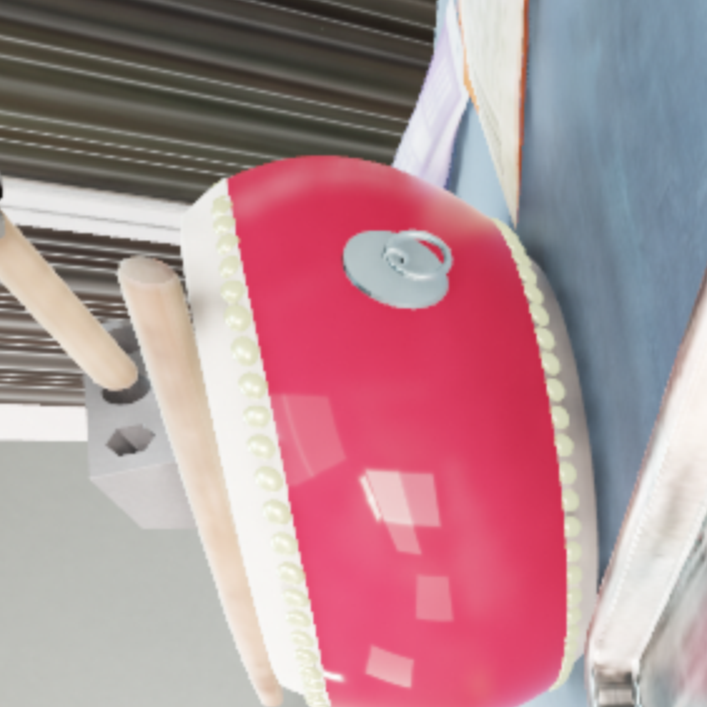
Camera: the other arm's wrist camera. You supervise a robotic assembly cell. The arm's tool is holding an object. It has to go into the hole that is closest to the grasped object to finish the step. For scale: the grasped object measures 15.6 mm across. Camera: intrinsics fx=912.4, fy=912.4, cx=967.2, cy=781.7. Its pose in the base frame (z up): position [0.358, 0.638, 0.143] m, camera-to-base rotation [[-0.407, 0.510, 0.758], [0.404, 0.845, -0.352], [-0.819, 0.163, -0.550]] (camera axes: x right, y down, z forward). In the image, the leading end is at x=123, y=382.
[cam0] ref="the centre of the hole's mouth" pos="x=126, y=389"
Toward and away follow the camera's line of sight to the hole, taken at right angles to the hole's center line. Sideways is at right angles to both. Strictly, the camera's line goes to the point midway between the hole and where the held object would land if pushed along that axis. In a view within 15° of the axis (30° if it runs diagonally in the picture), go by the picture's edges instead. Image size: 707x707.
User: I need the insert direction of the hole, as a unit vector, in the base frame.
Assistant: [0.94, 0.00, -0.35]
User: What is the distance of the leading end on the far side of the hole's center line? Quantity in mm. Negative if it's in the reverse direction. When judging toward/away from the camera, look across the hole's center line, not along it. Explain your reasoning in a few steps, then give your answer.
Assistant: Leading end at x=123, y=382, hole at x=126, y=389
Gap along the axis ≈ 1.2 mm
Pushed straight in, it lands at x=125, y=384
Its miss has a component of 4.8 px farther from the camera
Scale that way ≈ 1.84 px/mm
Offset = 4.8 / 1.84 = 2.6 mm
Answer: 2.6
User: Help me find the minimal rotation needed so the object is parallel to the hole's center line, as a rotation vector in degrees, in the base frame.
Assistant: [0, 0, -1]
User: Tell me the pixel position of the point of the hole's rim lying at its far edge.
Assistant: x=115, y=377
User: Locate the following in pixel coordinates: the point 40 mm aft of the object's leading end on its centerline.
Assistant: x=42, y=292
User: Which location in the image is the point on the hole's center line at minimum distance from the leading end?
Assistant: x=124, y=386
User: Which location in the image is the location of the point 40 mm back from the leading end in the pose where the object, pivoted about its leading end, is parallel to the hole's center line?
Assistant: x=42, y=293
